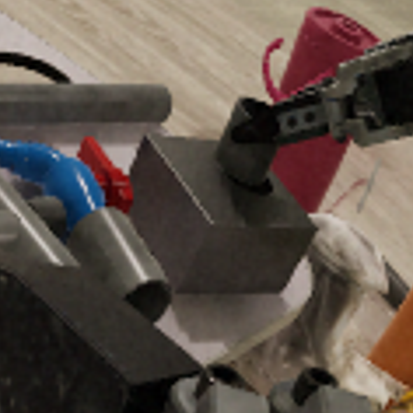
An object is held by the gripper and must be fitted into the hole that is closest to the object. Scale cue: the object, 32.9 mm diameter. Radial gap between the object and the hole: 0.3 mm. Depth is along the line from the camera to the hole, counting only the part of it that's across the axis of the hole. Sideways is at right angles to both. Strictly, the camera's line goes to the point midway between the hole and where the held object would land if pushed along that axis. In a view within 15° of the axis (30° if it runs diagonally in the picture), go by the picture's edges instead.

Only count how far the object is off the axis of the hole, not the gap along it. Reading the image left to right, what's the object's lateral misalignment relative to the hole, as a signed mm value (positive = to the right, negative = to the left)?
-6.9 mm

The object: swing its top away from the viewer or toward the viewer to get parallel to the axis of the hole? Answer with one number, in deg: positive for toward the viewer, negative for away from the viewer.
-1

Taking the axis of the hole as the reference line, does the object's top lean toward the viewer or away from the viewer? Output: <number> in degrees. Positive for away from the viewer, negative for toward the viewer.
-1
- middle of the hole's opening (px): (248, 176)
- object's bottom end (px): (239, 165)
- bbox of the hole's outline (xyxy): [222, 158, 273, 195]
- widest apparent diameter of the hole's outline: 58 px
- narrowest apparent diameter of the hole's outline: 24 px
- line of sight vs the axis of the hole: 67°
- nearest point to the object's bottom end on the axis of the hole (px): (250, 171)
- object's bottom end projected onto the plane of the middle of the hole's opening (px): (237, 170)
